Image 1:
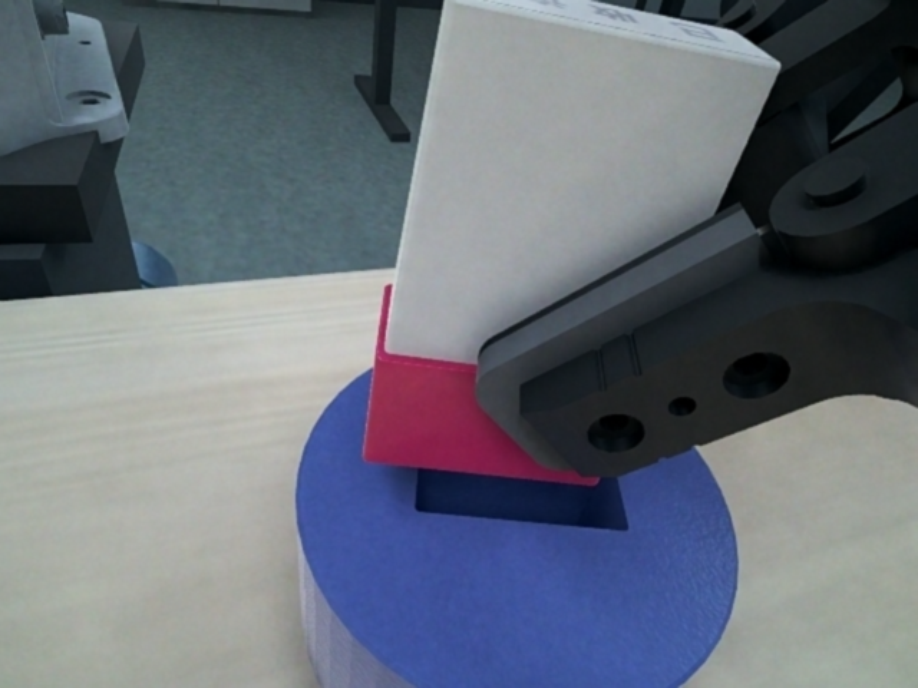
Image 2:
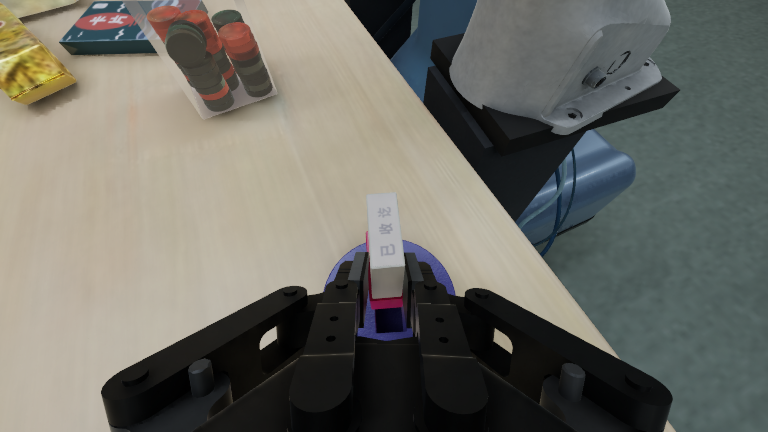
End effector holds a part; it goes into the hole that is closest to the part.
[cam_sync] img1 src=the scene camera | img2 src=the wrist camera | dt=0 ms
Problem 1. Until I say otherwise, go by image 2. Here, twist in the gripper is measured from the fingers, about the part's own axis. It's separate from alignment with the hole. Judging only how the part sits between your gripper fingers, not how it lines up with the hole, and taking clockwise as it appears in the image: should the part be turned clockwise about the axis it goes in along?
Yes
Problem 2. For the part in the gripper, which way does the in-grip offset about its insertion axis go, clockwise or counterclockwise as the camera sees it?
counterclockwise
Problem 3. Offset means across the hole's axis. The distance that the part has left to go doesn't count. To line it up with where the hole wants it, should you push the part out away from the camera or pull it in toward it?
Pull in
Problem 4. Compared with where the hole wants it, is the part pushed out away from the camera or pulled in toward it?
Pushed out
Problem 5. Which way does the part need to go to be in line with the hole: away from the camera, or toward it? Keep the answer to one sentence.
It needs to go toward the camera.
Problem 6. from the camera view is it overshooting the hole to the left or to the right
to the left
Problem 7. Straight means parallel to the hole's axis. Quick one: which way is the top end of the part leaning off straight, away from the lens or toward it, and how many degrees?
Toward the lens, 2°
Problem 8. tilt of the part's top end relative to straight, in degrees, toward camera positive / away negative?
+2°
